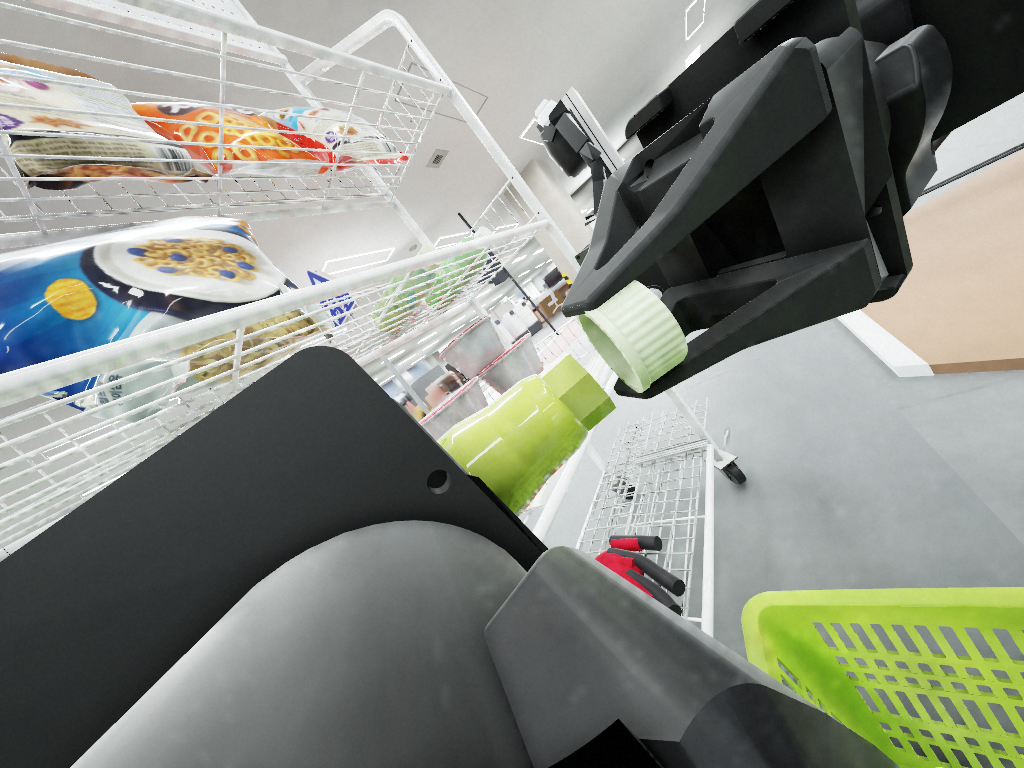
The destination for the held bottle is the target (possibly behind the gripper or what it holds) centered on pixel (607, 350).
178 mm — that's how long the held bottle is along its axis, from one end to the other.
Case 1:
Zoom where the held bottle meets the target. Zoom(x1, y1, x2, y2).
zoom(400, 270, 700, 570)
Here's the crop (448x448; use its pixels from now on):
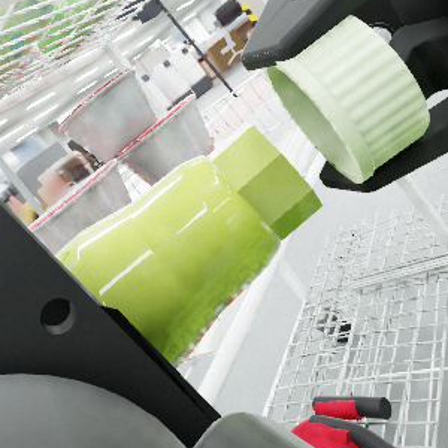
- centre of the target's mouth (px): (310, 120)
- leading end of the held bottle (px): (283, 162)
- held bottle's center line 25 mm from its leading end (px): (204, 231)
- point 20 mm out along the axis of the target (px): (232, 179)
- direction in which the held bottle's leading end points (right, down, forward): [0.74, -0.67, -0.10]
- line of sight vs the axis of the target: 80°
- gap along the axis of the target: 8.2 mm
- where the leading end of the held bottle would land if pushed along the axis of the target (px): (311, 141)
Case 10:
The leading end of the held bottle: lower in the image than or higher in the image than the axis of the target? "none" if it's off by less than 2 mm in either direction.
lower
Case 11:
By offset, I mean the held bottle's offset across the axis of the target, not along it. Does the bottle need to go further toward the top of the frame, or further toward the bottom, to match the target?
Further toward the top
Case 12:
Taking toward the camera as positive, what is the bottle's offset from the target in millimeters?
-14.8 mm
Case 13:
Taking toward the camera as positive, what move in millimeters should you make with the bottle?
14.8 mm
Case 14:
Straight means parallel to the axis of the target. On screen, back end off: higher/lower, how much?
Lower, 4°
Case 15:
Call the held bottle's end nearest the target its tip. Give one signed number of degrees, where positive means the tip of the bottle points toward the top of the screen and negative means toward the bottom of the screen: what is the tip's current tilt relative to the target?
4
